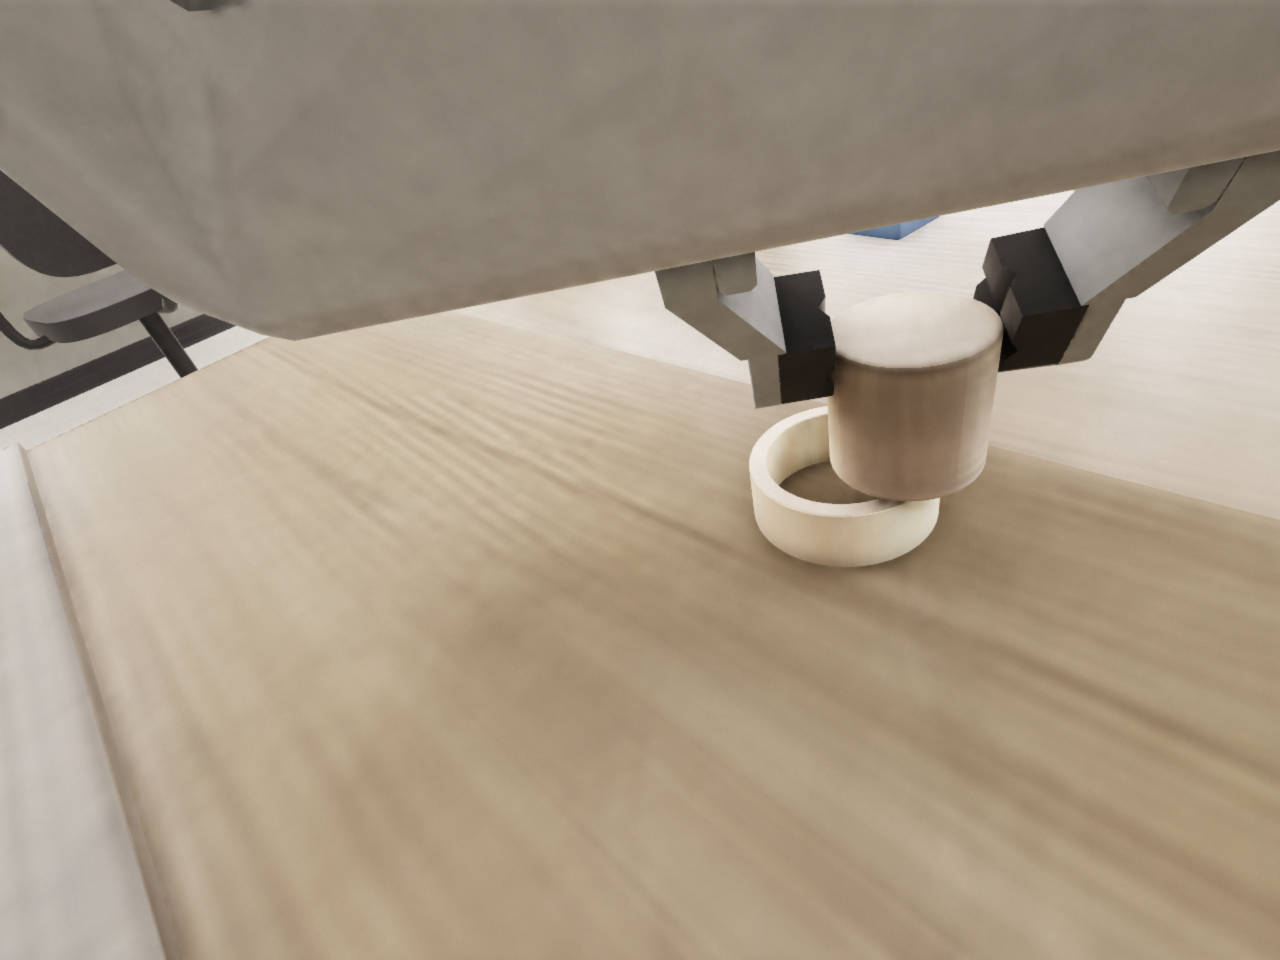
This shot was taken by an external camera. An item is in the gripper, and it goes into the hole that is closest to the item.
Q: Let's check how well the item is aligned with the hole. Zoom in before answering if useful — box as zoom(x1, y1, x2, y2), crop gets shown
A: zoom(610, 100, 1160, 650)
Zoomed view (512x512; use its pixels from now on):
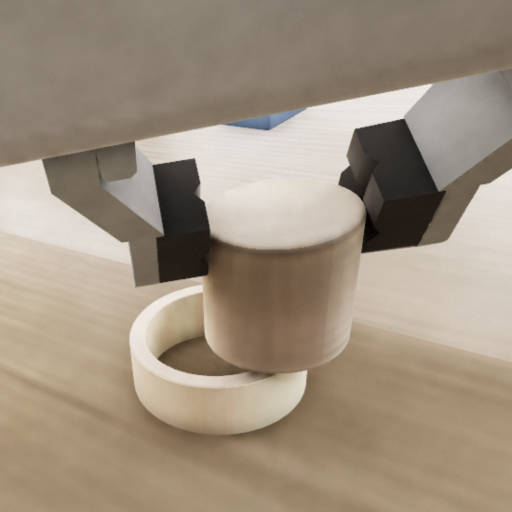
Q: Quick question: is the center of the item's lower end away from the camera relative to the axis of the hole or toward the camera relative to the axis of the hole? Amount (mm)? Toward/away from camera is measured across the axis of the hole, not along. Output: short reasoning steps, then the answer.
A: Leading end at x=274, y=331, hole at x=215, y=330
Gap along the axis ≈ 3.0 mm
Pushed straight in, it lands at x=273, y=342
Its miss has a component of 12.5 px toward the camera
Scale that way ≈ 2.66 px/mm
Offset = 12.5 / 2.66 = 4.7 mm
Answer: Toward, 4.7 mm
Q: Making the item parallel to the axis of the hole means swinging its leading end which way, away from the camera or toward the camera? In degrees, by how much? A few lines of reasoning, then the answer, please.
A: Leading end at x=274, y=331
20 mm back along its center line: x=277, y=251
If it were straight, that would be at x=277, y=251
The difference has a component of 0.4 px toward the camera
At about 2.54 px/mm, that's 0.4 / 2.54 = 0.2 mm
Its upper end leans asin(0.2 / 20) = 1° that way, so its leading end points away from the camera
Answer: Toward, 1 degree
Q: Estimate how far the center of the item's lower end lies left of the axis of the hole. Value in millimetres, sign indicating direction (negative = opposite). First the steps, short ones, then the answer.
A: Leading end at x=274, y=331, hole at x=215, y=330
Gap along the axis ≈ 3.0 mm
Pushed straight in, it lands at x=273, y=342
Its miss has a component of 58.5 px right
Scale that way ≈ 4.66 px/mm
Offset = 58.5 / 4.66 = 12.6 mm
Answer: -12.6
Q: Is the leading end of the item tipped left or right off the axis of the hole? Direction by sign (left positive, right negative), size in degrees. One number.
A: 0
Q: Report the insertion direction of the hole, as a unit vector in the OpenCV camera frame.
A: [0.21, 0.78, 0.59]
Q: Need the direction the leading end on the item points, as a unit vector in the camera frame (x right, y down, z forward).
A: [0.21, 0.77, 0.60]
